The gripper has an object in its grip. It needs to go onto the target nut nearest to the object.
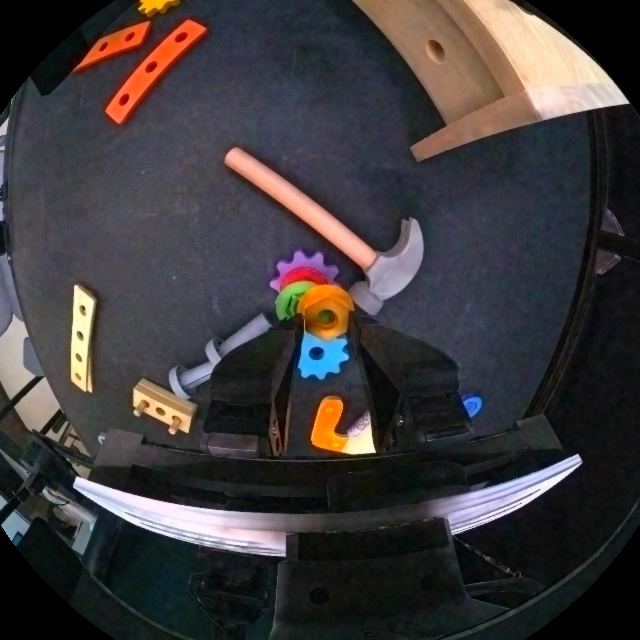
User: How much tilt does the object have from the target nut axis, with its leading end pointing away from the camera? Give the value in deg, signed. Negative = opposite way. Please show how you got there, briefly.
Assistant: If it were straight, the object would be seen about 22° from end-on
It's seen about 23° from end-on
Its tail end leans 23 - 22 = 1° further from the camera, so its leading end points nearer to the camera
=> -1

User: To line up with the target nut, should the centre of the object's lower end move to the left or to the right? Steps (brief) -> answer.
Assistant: Leading end at (325, 311), target nut at (304, 308)
Gap along the axis ≈ 2.9 mm
Pushed straight on, it lands at (325, 309)
Its miss has a component of 21.3 px to the right
Scale that way ≈ 1.65 px/mm
Offset = 21.3 / 1.65 = 12.9 mm
=> Left

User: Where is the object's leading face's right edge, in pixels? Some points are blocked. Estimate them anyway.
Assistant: (354, 311)

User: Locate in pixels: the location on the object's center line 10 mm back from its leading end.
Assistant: (326, 318)

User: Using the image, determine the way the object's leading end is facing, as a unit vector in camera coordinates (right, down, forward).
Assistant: [-0.03, -0.41, 0.91]

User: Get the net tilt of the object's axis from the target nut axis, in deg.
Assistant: 0
